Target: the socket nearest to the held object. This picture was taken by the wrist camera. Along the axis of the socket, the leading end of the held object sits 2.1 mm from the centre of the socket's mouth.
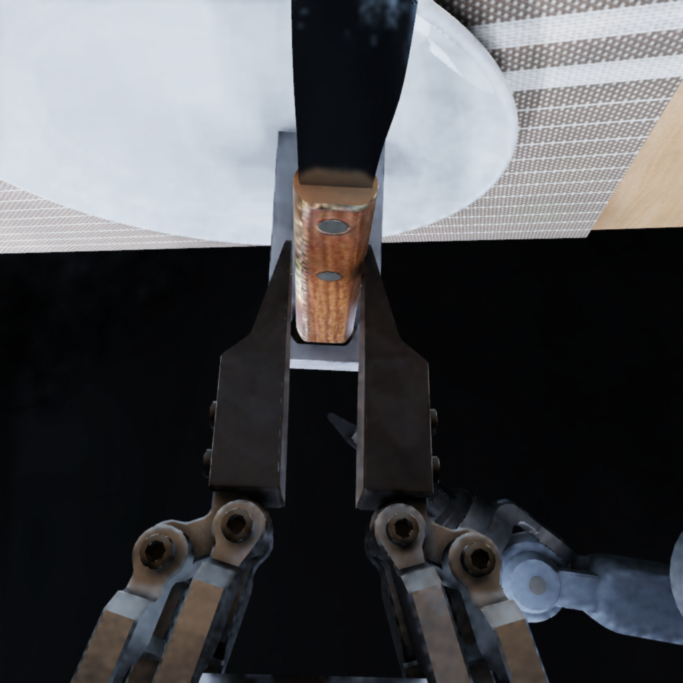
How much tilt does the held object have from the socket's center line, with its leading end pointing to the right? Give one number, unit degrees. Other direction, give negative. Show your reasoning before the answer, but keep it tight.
Leading end at [324, 327]
50 mm back along its center line: [328, 275]
If it were straight, that would be at [331, 296]
The difference has a component of 2.7 px to the left
At about 3.84 px/mm, that's 2.7 / 3.84 = 0.7 mm
Its back end leans asin(0.7 / 50) = 1° that way, so its leading end points to the right
Final answer: 1

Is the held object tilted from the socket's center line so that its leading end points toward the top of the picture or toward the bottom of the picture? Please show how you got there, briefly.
Leading end at [324, 327]
50 mm back along its center line: [328, 275]
If it were straight, that would be at [331, 296]
The difference has a component of 21.6 px toward the top of the picture
At about 3.76 px/mm, that's 21.6 / 3.76 = 5.7 mm
Its back end leans asin(5.7 / 50) = 7° that way, so its leading end points toward the bottom of the picture
Final answer: Down

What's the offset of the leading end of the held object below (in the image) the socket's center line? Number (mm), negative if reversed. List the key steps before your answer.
Leading end at [324, 327], socket at [322, 320]
Gap along the axis ≈ 2.1 mm
Pushed straight in, it lands at [324, 327]
Its miss has a component of 7.6 px toward the bottom of the picture
Scale that way ≈ 2.82 px/mm
Offset = 7.6 / 2.82 = 2.7 mm
Final answer: 2.7
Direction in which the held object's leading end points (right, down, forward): [-0.05, 0.24, 0.97]
